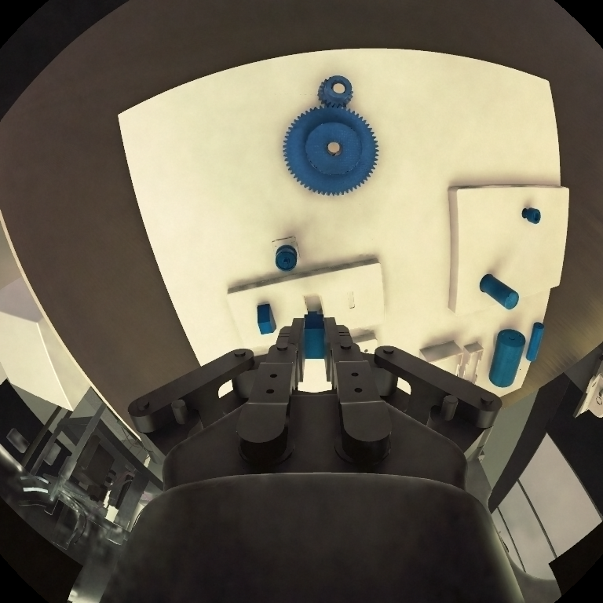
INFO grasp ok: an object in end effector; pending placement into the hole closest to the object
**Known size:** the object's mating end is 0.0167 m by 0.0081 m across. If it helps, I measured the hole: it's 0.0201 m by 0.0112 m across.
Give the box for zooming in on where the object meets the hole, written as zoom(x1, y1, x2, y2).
zoom(250, 260, 350, 360)
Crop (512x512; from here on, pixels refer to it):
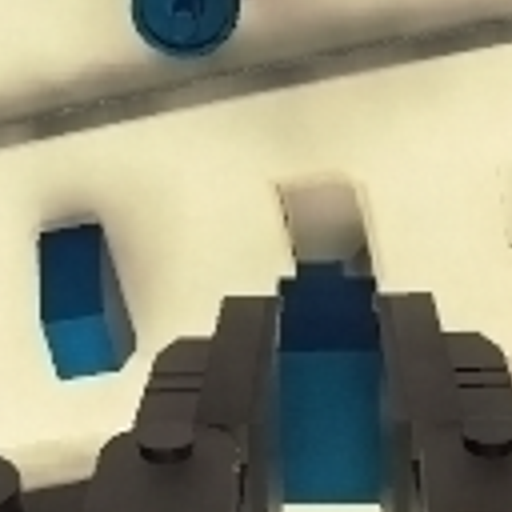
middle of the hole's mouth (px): [328, 239]
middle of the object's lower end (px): [328, 318]
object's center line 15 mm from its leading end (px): [329, 381]
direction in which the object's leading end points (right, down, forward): [0.03, -0.42, 0.91]
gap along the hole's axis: 27.2 mm
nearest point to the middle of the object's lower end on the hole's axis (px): [346, 334]
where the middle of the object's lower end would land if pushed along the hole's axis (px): [312, 224]
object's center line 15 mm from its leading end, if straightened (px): [339, 382]
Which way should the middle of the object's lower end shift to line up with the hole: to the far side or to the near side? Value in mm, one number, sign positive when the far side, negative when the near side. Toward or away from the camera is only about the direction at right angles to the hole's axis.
2.8
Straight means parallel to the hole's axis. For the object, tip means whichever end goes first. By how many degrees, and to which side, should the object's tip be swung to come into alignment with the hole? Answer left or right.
4 degrees, left
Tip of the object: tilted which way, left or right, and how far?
4° to the right
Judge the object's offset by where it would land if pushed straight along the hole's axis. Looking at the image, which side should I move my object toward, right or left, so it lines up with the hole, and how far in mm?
Right, 1.9 mm
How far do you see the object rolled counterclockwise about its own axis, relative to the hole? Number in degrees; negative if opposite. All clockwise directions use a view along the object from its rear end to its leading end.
-10
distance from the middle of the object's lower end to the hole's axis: 3.4 mm
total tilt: 4°
